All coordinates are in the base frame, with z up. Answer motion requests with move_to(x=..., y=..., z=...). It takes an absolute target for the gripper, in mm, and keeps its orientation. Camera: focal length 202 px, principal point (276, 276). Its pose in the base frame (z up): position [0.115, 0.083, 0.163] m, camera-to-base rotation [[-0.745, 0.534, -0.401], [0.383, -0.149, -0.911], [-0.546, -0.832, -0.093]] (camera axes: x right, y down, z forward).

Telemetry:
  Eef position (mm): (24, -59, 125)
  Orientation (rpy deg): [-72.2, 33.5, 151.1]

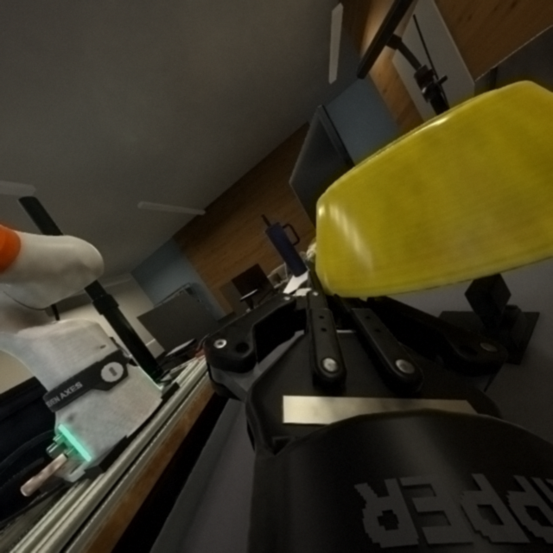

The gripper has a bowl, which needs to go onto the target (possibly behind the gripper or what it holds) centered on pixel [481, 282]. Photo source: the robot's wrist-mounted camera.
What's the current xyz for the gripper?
(24, -59, 125)
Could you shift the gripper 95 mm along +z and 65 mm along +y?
move_to(x=24, y=6, z=220)
